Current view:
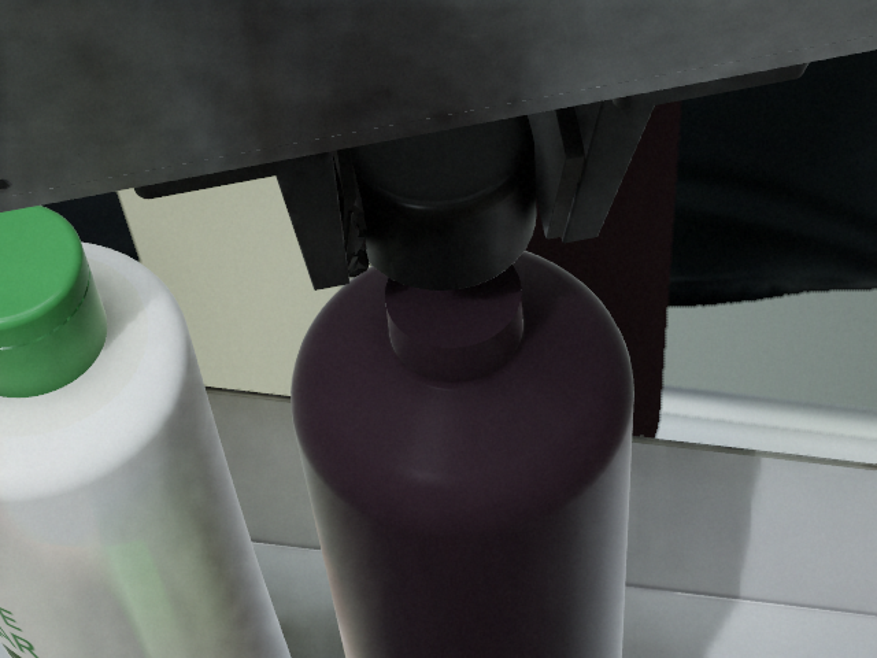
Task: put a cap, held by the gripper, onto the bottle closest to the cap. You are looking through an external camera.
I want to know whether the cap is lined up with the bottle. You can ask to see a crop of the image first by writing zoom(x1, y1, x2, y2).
zoom(280, 70, 630, 420)
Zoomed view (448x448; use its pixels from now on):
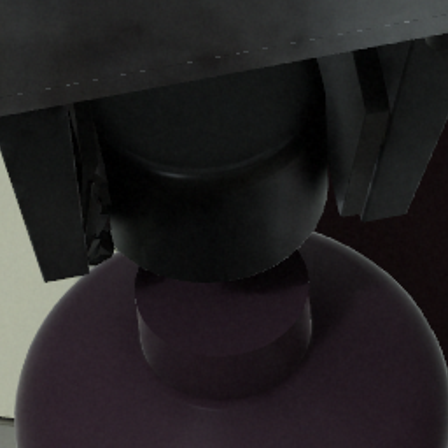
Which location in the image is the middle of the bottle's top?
[221, 285]
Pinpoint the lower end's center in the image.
[210, 187]
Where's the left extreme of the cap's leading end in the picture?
[92, 198]
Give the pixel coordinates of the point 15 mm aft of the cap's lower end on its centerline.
[204, 121]
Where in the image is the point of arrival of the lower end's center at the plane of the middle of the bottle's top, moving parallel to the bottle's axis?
[216, 256]
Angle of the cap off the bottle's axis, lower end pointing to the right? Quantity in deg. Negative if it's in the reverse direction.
0
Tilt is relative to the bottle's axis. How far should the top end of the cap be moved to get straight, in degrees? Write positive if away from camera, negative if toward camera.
+2°
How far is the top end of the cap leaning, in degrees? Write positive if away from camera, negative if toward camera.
-2°
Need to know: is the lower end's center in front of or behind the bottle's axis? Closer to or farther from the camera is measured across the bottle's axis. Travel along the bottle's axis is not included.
Behind
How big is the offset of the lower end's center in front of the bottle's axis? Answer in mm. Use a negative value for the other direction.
-5.5
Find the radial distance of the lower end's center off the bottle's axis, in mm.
5.5
